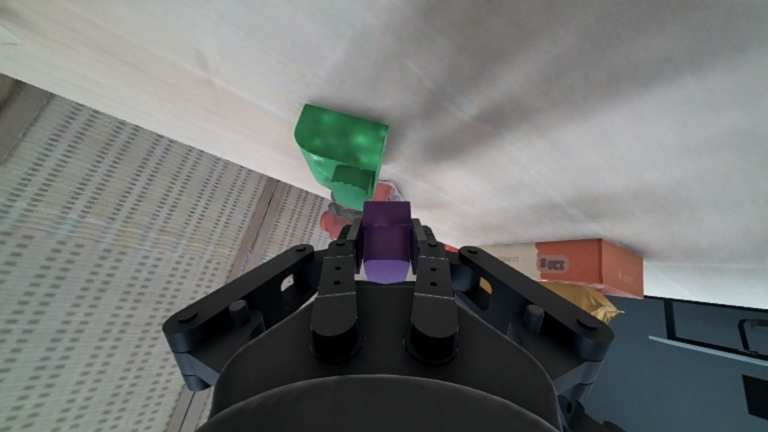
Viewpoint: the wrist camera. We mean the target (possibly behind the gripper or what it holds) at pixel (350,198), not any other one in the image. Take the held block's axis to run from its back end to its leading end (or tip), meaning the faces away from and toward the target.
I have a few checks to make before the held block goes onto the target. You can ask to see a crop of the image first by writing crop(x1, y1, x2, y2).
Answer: crop(250, 110, 460, 320)
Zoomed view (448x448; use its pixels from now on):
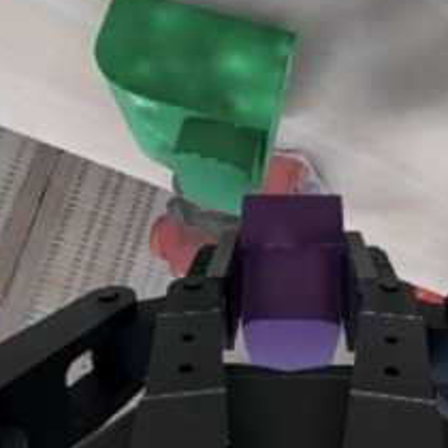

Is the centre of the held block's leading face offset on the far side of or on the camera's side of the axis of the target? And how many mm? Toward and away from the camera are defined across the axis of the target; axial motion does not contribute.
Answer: Unclear from this view: probably between 10.0 mm to the camera's side and 1.0 mm to the far side. I'd look again from closer, or from another side.

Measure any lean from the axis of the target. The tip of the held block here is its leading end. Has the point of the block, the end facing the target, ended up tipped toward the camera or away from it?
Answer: Away from it

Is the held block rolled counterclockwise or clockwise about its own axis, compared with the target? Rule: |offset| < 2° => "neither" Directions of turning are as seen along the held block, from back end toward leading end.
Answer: counterclockwise

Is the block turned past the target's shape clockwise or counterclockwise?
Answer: counterclockwise
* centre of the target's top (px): (214, 188)
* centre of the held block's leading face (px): (291, 243)
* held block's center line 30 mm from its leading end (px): (291, 324)
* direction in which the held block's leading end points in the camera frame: [0.01, -0.86, 0.51]
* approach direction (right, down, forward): [0.23, -0.93, 0.27]
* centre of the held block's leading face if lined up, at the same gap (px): (203, 224)
